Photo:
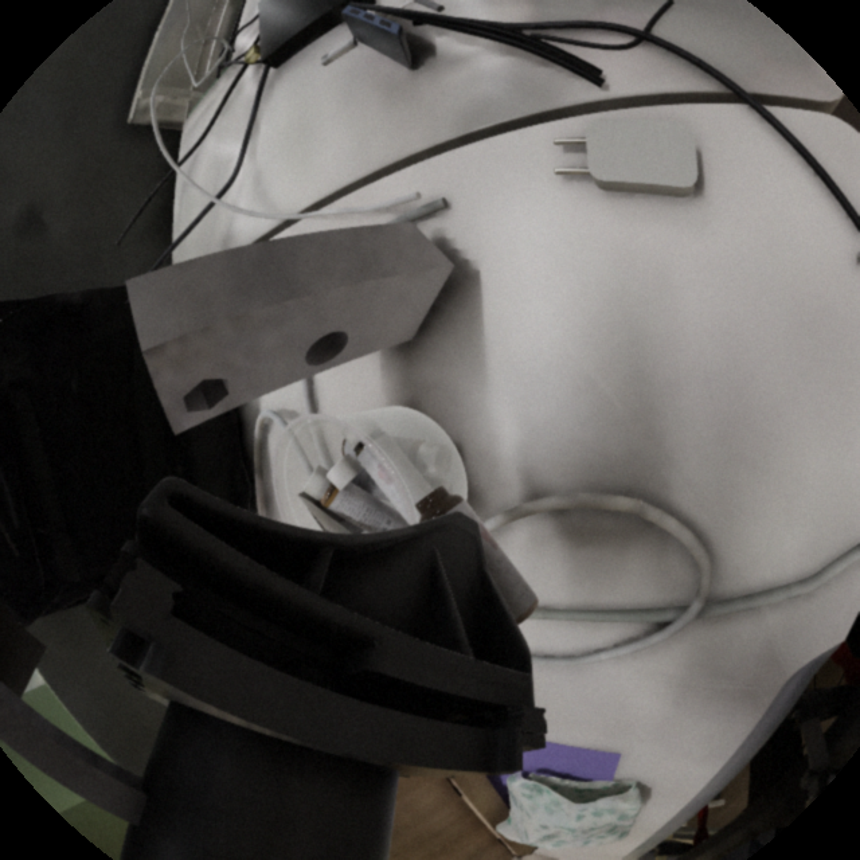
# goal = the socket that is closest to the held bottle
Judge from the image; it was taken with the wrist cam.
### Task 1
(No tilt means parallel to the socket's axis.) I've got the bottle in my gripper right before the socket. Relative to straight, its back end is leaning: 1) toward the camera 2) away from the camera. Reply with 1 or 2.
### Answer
1
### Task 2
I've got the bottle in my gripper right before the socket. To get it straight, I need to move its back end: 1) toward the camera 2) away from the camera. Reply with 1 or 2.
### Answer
2
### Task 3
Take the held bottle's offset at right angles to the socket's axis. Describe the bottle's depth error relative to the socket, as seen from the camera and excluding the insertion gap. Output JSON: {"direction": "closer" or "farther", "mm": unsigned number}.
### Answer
{"direction": "farther", "mm": 2.7}
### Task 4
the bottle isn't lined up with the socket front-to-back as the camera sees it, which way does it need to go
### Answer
forward, toward the camera
